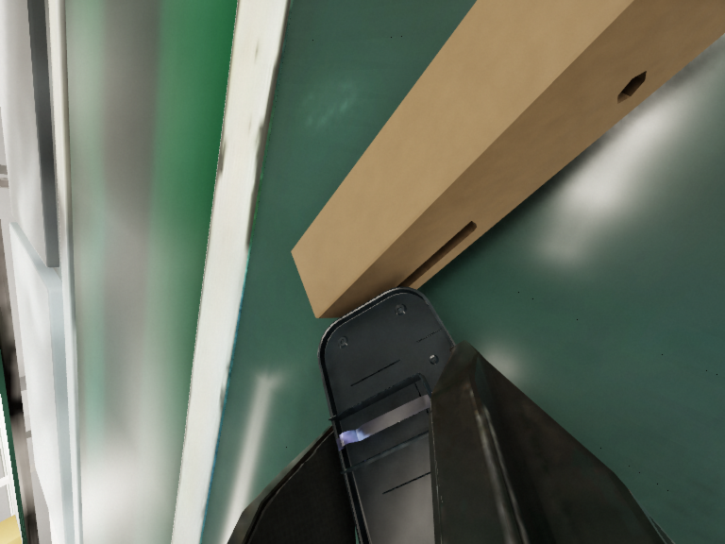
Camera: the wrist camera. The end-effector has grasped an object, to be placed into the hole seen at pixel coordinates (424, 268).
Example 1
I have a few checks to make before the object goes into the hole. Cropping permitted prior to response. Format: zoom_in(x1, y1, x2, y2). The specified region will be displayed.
zoom_in(200, 180, 560, 540)
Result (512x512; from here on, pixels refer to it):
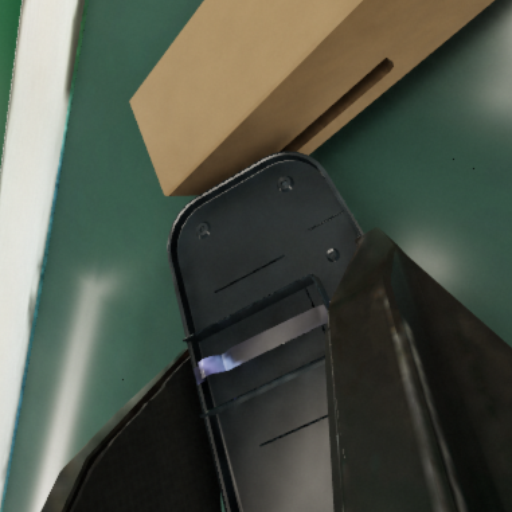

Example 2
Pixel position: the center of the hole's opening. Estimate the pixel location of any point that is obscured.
(318, 125)

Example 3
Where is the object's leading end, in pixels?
(232, 181)

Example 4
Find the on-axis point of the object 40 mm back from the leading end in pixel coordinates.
(304, 363)

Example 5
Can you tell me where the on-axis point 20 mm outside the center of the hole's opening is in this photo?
(367, 196)

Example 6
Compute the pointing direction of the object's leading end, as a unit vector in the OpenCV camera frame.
[-0.31, -0.71, 0.63]

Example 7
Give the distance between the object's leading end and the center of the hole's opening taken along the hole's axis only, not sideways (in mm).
1.8 mm

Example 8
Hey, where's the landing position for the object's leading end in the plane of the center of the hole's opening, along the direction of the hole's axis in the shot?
(229, 174)

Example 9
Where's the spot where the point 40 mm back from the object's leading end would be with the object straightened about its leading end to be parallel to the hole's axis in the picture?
(318, 358)

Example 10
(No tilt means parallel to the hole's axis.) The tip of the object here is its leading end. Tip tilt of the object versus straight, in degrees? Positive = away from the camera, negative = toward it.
+10°

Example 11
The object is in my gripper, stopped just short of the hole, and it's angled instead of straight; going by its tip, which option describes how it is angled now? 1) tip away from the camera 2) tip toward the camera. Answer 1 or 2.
1

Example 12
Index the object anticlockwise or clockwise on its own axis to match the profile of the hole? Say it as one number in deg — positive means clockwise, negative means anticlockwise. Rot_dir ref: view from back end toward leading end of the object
-24

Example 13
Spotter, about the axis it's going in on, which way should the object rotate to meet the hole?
Counterclockwise

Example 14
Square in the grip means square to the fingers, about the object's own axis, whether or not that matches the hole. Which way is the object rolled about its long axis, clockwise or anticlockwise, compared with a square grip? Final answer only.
clockwise

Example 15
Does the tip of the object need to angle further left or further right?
Further left

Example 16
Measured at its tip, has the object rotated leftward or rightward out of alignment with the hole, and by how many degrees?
Rightward, 2°
